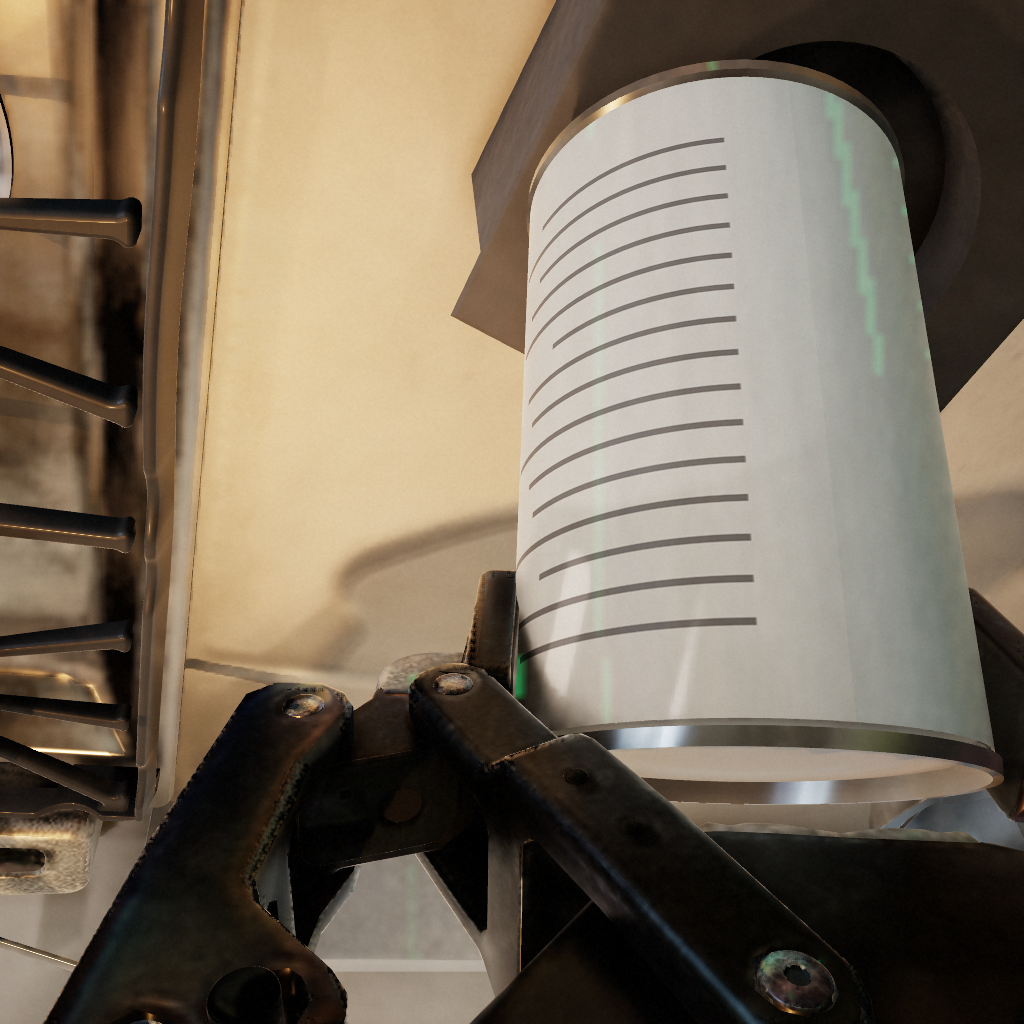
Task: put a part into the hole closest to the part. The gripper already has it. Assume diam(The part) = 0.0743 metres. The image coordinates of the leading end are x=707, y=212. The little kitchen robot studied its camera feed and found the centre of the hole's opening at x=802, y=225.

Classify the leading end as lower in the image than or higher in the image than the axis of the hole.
Higher
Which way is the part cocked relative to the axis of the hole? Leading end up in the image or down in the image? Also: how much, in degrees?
Up, 35°
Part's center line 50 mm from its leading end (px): x=719, y=427
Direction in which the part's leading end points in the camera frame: [0.04, -0.92, 0.39]
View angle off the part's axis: 49°
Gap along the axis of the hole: 24 mm
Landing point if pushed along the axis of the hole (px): x=703, y=185
